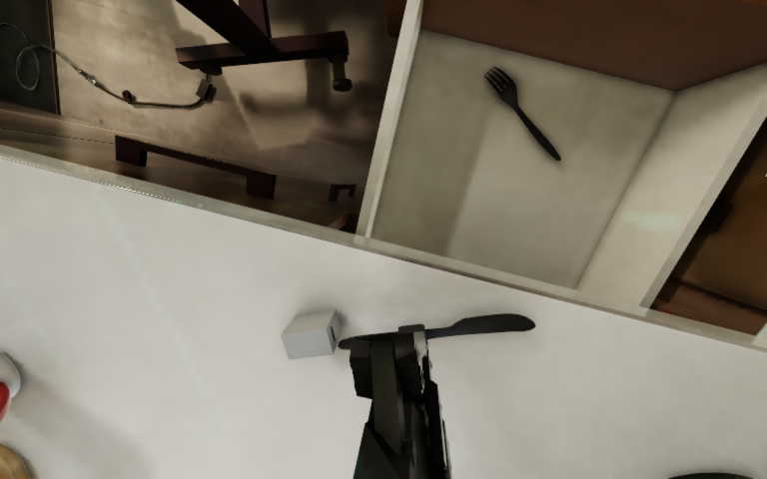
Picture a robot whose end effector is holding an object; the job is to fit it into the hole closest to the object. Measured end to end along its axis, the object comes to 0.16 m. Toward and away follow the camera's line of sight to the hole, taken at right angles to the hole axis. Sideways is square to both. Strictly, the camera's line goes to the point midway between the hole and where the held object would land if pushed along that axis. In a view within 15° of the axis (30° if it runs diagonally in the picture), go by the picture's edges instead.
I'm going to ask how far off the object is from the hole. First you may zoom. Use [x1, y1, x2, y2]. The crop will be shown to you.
[300, 290, 400, 390]
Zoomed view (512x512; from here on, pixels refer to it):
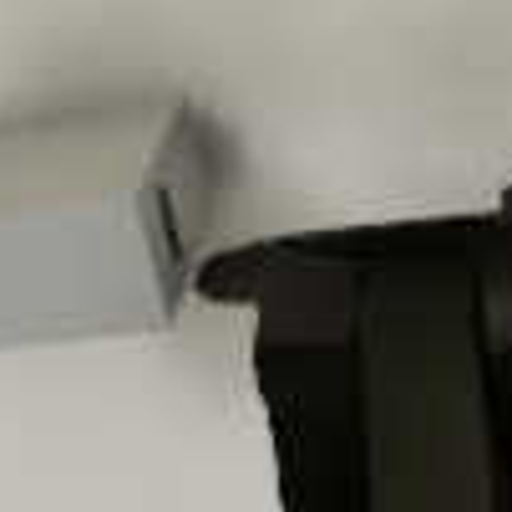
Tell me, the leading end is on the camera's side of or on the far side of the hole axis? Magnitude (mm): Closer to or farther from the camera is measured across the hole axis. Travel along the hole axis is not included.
Can't tell exactly from this view: somewhere between 1.0 mm to the far side and 12.0 mm to the far side. A closer look or another angle would help.
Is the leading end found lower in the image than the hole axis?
yes
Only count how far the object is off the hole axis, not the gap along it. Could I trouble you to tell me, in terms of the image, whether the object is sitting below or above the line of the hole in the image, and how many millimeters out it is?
Below, 9.3 mm
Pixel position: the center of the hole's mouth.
[169, 224]
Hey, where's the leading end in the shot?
[195, 282]
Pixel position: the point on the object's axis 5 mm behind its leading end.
[224, 278]
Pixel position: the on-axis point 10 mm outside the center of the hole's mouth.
[227, 216]
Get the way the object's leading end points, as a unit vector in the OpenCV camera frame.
[-0.98, 0.17, 0.10]
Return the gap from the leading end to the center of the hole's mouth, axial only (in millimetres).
2.5 mm
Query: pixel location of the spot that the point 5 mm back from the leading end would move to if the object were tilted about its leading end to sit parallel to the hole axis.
[224, 278]
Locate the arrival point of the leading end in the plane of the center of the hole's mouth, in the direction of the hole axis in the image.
[180, 284]
